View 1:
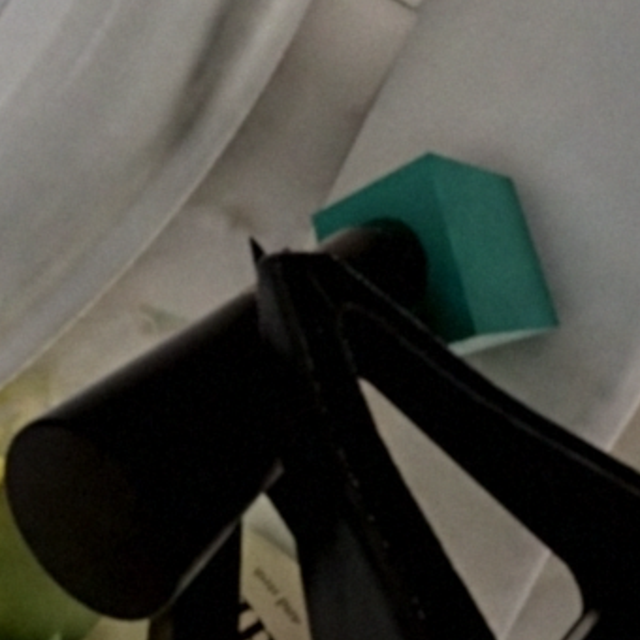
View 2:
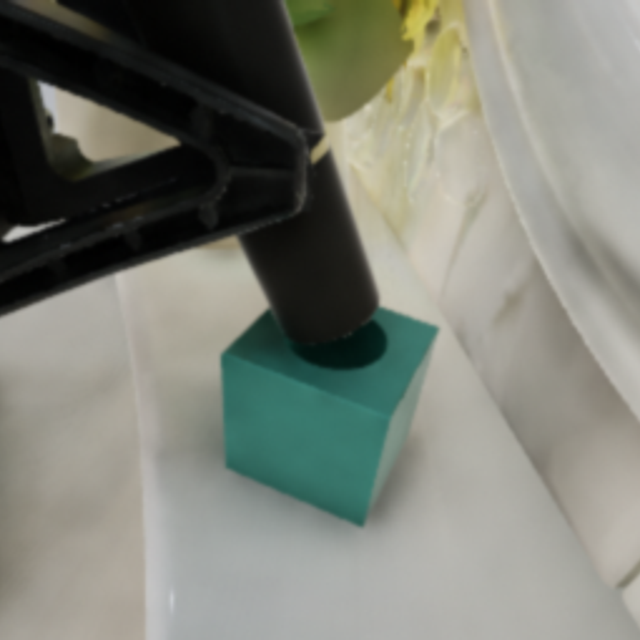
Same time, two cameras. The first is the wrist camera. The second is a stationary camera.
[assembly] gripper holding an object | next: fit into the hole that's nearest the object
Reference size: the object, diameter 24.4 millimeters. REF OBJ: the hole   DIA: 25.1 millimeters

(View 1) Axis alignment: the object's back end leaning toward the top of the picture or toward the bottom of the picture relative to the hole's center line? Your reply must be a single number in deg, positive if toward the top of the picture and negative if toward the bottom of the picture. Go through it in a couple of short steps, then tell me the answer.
Leading end at (367, 280)
50 mm back along its center line: (224, 403)
If it were straight, that would be at (153, 276)
The difference has a component of 121.7 px toward the bottom of the picture
At about 6.96 px/mm, that's 121.7 / 6.96 = 17.5 mm
Its back end leans asin(17.5 / 50) = 20° that way, so its leading end points toward the top of the picture
So: -20
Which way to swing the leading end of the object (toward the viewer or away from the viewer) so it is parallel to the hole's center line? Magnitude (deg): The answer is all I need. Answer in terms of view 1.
Toward, 16°
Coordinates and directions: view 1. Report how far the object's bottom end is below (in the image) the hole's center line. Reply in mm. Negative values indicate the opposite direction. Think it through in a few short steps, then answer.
Leading end at (367, 280), hole at (382, 271)
Gap along the axis ≈ 5.9 mm
Pushed straight in, it lands at (384, 280)
Its miss has a component of 8.6 px toward the bottom of the picture
Scale that way ≈ 4.47 px/mm
Offset = 8.6 / 4.47 = 1.9 mm
So: 1.9
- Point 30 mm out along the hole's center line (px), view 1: (280, 268)
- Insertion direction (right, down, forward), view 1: [0.63, 0.10, 0.77]
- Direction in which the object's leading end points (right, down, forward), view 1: [0.39, -0.24, 0.89]
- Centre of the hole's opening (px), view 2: (336, 335)
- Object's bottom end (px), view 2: (330, 313)
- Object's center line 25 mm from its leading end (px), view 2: (290, 212)
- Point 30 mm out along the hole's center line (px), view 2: (352, 217)
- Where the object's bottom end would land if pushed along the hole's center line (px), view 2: (328, 333)
